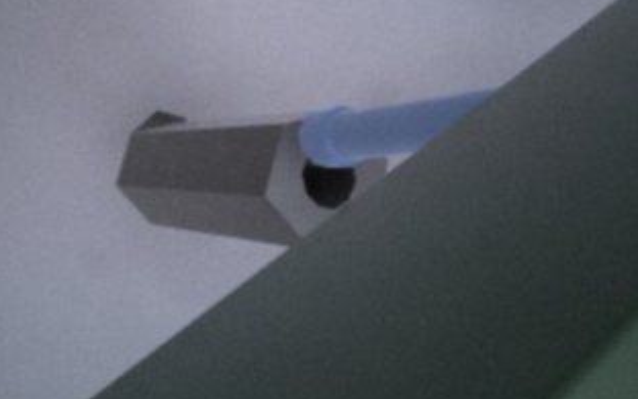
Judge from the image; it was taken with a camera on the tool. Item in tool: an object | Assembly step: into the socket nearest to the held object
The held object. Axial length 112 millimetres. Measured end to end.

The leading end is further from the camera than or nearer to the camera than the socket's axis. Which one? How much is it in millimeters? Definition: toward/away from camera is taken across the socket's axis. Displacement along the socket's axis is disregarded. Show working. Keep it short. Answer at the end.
Leading end at (321, 138), socket at (328, 178)
Gap along the axis ≈ 4.2 mm
Pushed straight in, it lands at (306, 139)
Its miss has a component of 22.3 px nearer to the camera
Scale that way ≈ 6.78 px/mm
Offset = 22.3 / 6.78 = 3.3 mm
Answer: nearer, 3.3 mm
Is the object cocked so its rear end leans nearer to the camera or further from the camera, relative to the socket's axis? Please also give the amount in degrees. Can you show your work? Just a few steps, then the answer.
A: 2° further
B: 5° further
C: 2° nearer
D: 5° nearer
If it were straight, the object would be seen about 28° from end-on
It's seen about 23° from end-on
Its rear end leans 28 - 23 = 5° nearer to the camera, so its leading end points further from the camera
Answer: D
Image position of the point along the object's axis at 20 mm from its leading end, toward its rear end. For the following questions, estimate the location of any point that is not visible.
(393, 130)
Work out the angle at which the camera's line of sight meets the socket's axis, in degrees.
29°
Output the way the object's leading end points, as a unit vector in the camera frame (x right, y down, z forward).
[-0.36, 0.07, 0.93]
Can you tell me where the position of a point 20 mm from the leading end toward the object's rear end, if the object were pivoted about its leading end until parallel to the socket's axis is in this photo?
(408, 135)
